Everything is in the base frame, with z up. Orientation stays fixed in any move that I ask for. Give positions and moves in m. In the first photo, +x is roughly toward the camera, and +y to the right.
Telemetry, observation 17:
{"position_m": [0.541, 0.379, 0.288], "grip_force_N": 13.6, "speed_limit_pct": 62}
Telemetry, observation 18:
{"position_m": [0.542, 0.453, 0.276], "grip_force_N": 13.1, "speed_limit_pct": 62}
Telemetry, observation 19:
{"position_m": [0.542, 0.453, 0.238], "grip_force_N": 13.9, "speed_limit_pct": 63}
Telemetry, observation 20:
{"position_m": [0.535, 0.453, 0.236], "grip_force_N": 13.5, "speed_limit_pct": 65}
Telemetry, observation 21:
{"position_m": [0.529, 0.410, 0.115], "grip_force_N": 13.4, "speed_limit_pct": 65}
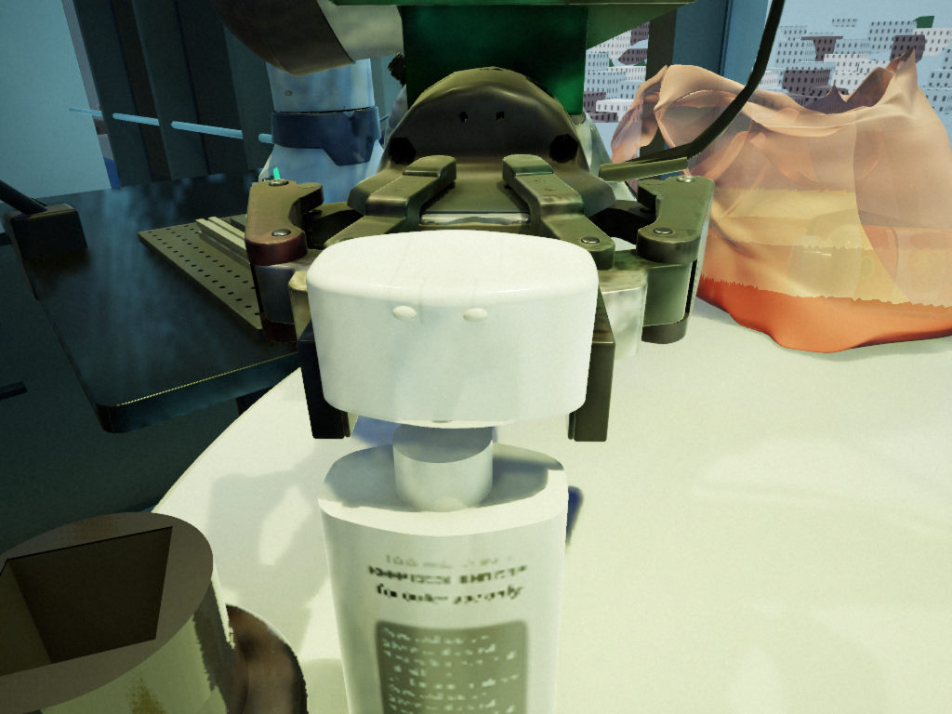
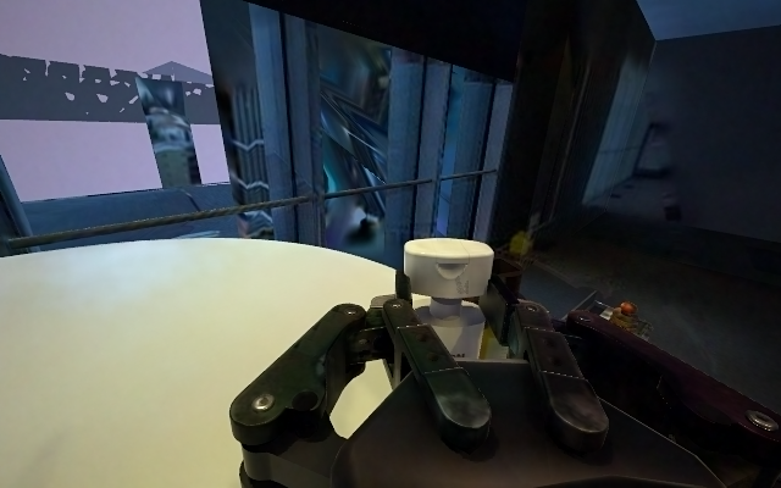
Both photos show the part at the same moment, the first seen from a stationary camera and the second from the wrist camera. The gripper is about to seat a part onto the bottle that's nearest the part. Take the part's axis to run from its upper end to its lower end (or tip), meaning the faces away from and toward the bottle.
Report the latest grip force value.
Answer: 13.4 N
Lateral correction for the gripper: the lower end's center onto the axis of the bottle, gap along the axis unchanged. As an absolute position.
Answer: [0.532, 0.407, 0.115]
